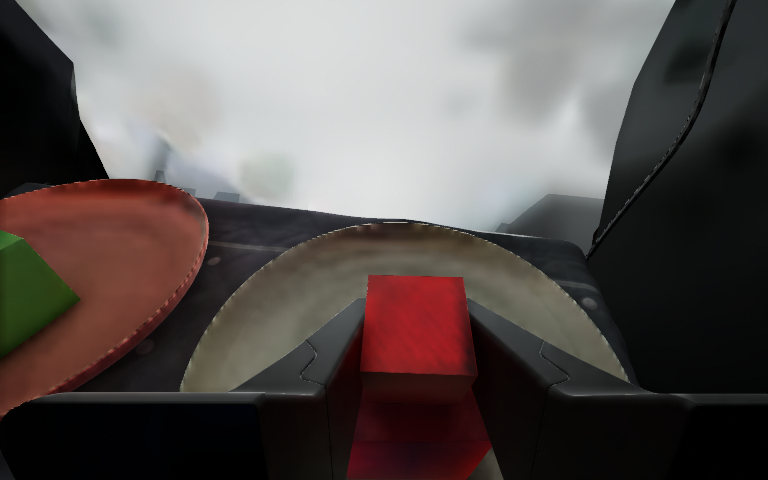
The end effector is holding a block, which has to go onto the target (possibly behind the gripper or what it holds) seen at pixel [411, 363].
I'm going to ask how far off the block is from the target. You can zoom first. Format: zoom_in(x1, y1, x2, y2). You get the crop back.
zoom_in(230, 200, 510, 480)
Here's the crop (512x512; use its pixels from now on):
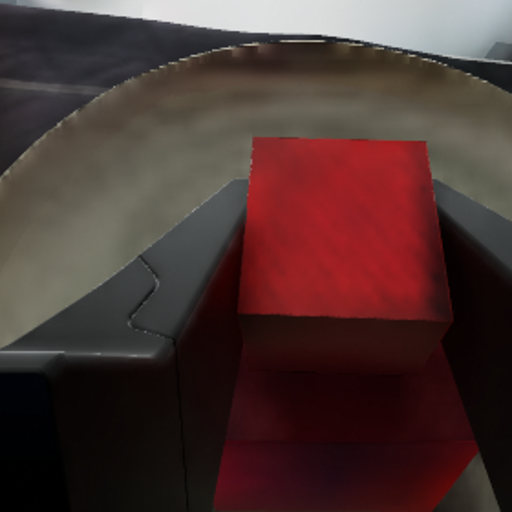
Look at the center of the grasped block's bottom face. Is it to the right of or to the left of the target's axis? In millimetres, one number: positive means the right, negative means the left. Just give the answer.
-0.3
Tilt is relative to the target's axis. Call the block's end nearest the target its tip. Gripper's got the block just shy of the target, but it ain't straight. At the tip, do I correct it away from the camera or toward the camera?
Toward
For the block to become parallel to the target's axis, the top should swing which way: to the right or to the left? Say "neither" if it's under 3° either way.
neither
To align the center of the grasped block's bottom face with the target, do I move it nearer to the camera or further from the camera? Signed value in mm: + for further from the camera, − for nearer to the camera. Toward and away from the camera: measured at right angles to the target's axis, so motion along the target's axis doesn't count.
0.4
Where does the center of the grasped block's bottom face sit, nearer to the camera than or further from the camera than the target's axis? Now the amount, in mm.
nearer, 0.4 mm
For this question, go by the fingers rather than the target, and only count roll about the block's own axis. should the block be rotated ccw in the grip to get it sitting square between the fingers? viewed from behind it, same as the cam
yes
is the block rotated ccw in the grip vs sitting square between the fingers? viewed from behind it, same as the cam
no
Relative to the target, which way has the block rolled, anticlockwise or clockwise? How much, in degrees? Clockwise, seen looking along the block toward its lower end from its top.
clockwise, 2°
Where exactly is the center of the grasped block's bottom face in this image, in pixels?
(331, 289)
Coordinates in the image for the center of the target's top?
(331, 298)
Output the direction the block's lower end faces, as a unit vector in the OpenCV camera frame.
[0.01, 0.66, 0.75]
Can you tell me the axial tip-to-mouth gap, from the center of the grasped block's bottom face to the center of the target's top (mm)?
4.3 mm
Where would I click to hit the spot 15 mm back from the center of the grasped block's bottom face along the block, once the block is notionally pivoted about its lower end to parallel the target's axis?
(338, 248)
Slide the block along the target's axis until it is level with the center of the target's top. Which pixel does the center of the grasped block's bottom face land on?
(329, 300)
